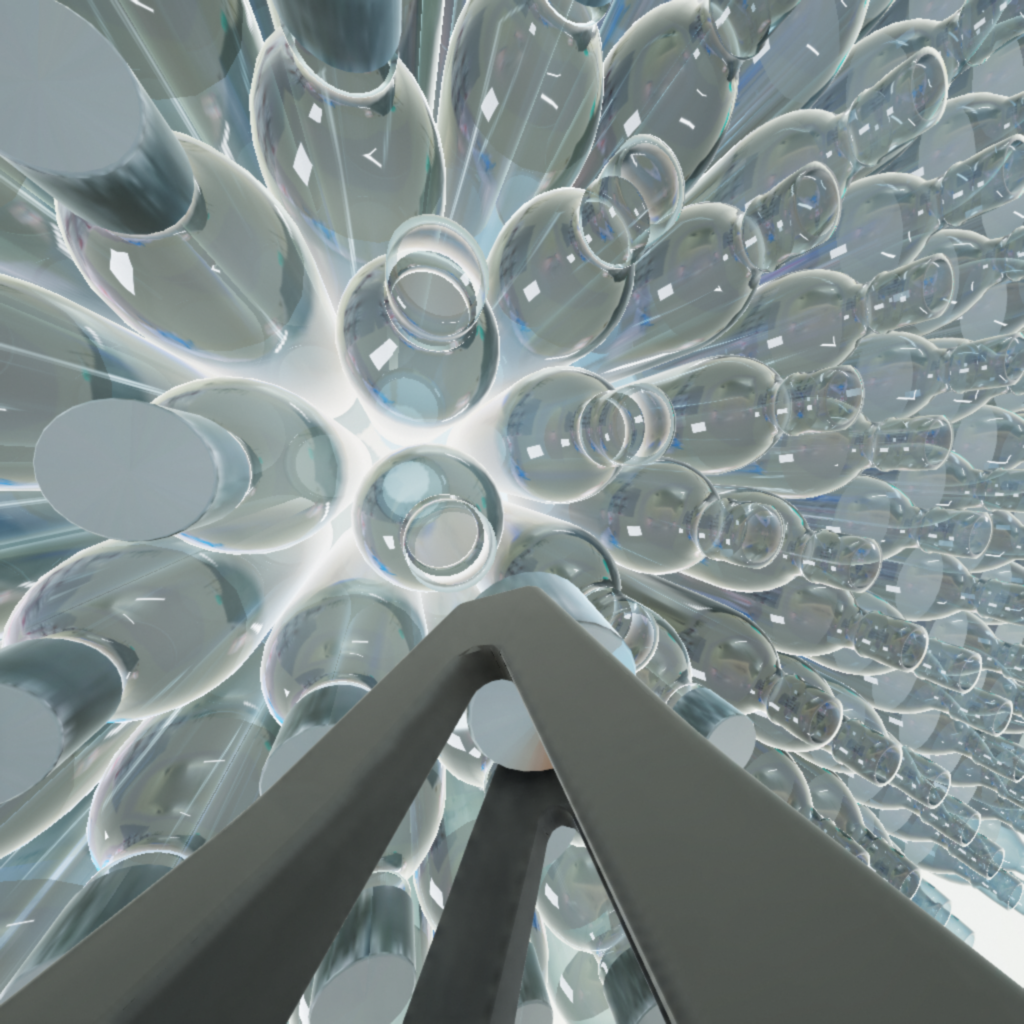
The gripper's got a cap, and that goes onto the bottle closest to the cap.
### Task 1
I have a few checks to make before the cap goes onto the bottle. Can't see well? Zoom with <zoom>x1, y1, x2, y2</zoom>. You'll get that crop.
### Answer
<zoom>330, 430, 630, 730</zoom>
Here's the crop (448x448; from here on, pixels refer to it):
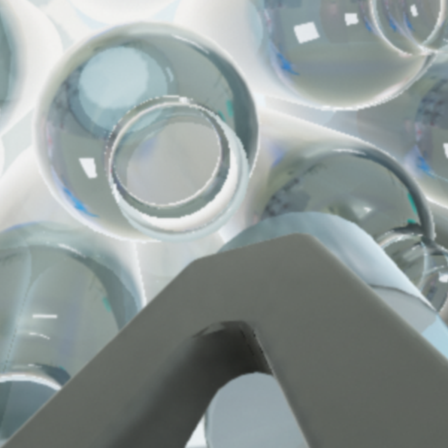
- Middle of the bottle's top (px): (183, 177)
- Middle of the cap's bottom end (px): (293, 307)
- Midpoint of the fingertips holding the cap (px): (294, 353)
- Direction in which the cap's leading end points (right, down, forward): [-0.25, -0.28, 0.93]
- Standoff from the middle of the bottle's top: 30.3 mm
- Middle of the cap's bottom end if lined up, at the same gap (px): (221, 232)
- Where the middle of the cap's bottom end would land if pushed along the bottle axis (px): (236, 232)
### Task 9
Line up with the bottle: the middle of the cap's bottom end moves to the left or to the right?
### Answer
Left
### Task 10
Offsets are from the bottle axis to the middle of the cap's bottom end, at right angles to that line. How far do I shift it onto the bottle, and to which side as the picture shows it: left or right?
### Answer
9.6 mm to the left
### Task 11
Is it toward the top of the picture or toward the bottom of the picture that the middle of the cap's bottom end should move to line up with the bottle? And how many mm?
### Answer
Up, 11.4 mm
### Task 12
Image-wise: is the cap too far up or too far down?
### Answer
Too far down
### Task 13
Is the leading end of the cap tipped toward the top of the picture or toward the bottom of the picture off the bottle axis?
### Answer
Up
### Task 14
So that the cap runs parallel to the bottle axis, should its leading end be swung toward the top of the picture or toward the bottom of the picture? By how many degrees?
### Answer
Down, 9 degrees
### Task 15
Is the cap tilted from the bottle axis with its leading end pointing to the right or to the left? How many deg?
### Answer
Right, 4 degrees
